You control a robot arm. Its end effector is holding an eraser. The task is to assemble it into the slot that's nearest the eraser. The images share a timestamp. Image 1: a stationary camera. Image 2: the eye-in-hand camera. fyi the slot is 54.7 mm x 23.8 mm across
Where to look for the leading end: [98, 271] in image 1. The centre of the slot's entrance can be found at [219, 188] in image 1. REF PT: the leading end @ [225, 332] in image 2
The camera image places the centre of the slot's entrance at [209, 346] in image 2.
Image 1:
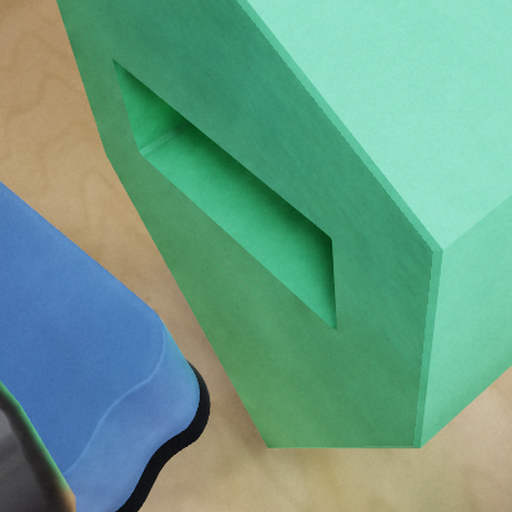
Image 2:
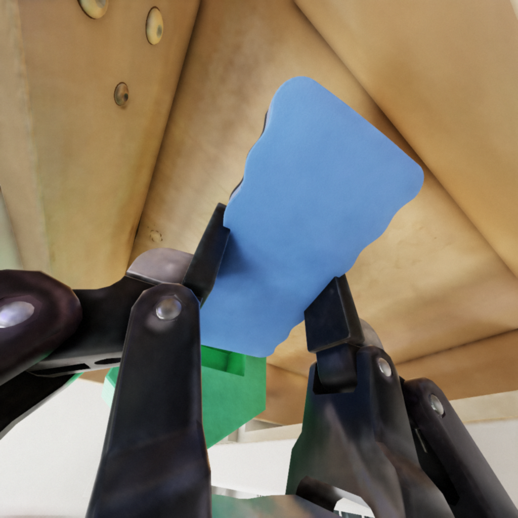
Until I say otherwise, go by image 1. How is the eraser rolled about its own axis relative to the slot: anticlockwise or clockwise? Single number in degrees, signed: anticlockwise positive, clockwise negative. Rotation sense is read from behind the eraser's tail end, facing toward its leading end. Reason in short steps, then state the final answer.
Across its leading end, its midline runs from [16, 201] to [196, 354]
Matched to the slot, that would run from [15, 200] to [197, 355]
So it's rolled about 1° anticlockwise
=> 1
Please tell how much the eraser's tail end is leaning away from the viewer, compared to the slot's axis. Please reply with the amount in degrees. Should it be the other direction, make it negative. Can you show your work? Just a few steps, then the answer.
Leading end at [98, 271]
10 mm back along its center line: [51, 318]
If it were straight, that would be at [43, 308]
The difference has a component of 0.6 px away from the viewer
At about 0.74 px/mm, that's 0.6 / 0.74 = 0.8 mm
Its tail end leans asin(0.8 / 10) = 5° that way, so its leading end points toward the viewer
=> 5
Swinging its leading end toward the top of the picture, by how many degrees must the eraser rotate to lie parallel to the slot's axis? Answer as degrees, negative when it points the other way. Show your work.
Leading end at [98, 271]
10 mm back along its center line: [51, 318]
If it were straight, that would be at [43, 308]
The difference has a component of 12.3 px toward the bottom of the picture
At about 6.63 px/mm, that's 12.3 / 6.63 = 1.9 mm
Its tail end leans asin(1.9 / 10) = 11° that way, so its leading end points toward the top of the picture
=> -11
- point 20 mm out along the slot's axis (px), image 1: [119, 256]
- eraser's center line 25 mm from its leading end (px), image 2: [243, 303]
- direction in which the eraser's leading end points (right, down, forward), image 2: [-0.45, 0.77, 0.44]
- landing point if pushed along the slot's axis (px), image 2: [209, 346]
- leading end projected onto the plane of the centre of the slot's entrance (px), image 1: [219, 188]
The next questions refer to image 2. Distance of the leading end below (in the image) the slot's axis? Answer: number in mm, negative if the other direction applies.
0.1
